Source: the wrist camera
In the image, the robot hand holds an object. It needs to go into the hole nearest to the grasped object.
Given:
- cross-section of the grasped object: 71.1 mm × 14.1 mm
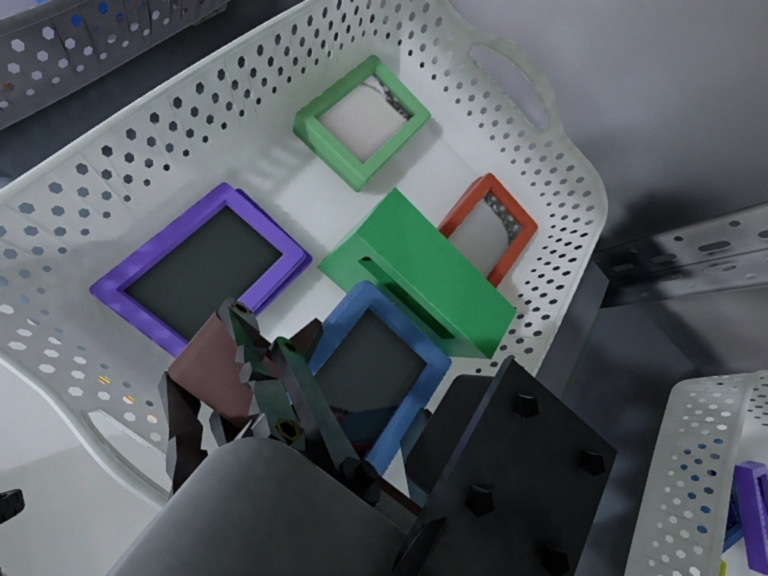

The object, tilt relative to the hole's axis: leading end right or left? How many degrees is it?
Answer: 1° right
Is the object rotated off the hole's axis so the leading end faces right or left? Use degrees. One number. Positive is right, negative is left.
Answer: 1
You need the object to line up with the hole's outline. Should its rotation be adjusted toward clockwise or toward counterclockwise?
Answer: It should be adjusted toward counterclockwise.
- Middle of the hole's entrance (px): [407, 300]
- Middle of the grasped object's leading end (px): [407, 321]
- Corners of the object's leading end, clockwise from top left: [358, 280], [368, 277], [455, 361], [441, 359]
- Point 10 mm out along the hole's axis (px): [398, 313]
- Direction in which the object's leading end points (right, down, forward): [0.58, -0.73, 0.37]
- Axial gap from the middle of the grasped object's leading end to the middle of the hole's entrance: 11 mm
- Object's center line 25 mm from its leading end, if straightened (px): [382, 357]
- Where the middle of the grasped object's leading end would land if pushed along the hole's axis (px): [418, 306]
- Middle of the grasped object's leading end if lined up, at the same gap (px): [396, 315]
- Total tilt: 1°
